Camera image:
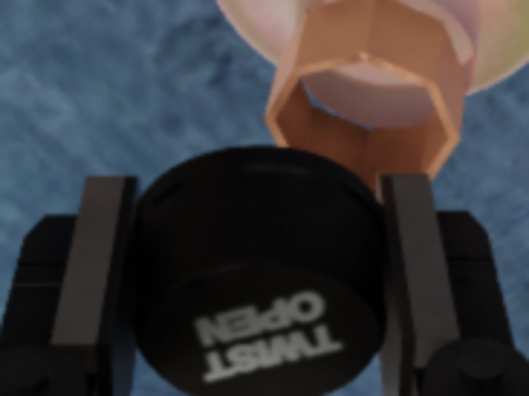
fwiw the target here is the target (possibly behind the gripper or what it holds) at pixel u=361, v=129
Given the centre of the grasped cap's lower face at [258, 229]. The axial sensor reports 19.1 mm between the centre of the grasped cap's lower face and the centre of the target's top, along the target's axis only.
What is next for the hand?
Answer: Tilt the grasped cap's back end 10° left and 4° closer to the camera, pivoting on its leading end. Shift the grasped cap 10.9 mm right and 3.5 mm closer to the camera. Then slide it straight on.
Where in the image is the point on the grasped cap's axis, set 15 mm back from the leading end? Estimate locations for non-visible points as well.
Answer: [258, 326]
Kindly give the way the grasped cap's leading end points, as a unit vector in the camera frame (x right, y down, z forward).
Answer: [-0.06, -0.63, 0.77]
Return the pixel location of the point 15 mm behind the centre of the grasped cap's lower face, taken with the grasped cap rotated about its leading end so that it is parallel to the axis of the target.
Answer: [237, 317]
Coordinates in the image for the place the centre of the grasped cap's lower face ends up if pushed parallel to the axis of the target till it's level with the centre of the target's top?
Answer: [281, 131]
